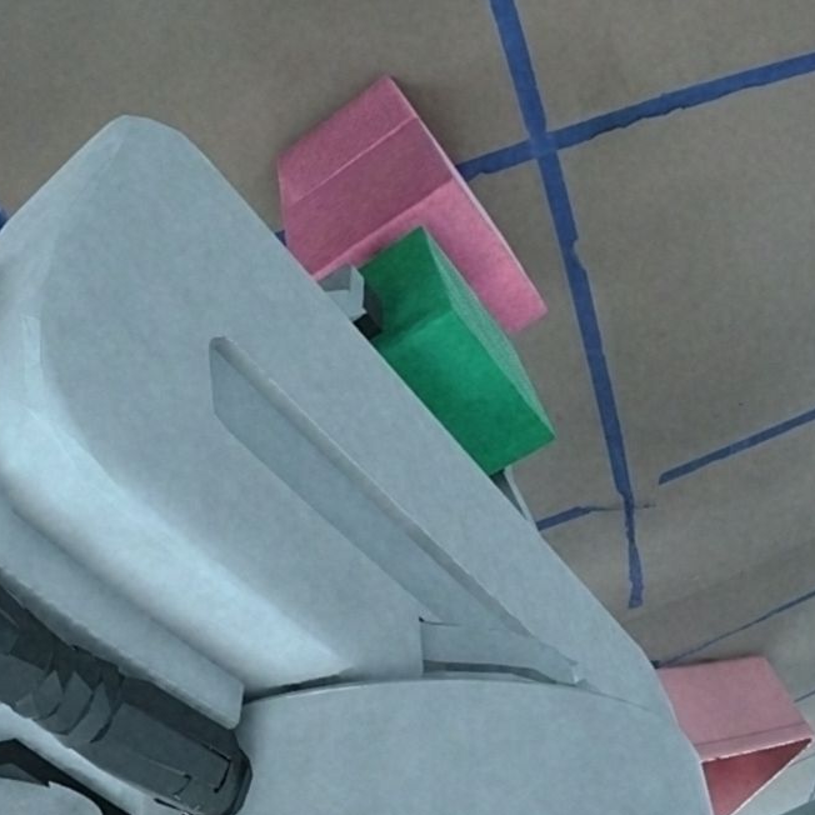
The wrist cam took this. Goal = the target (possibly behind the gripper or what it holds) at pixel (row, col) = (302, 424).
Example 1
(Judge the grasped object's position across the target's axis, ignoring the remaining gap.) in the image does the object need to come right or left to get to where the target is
right
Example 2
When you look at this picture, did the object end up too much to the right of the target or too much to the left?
left
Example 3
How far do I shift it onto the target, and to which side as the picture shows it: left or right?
10.9 mm to the right
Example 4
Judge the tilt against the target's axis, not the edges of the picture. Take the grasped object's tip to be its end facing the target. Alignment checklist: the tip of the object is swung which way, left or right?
right
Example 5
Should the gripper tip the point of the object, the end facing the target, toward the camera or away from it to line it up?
Toward the camera
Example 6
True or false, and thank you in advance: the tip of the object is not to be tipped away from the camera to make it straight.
True
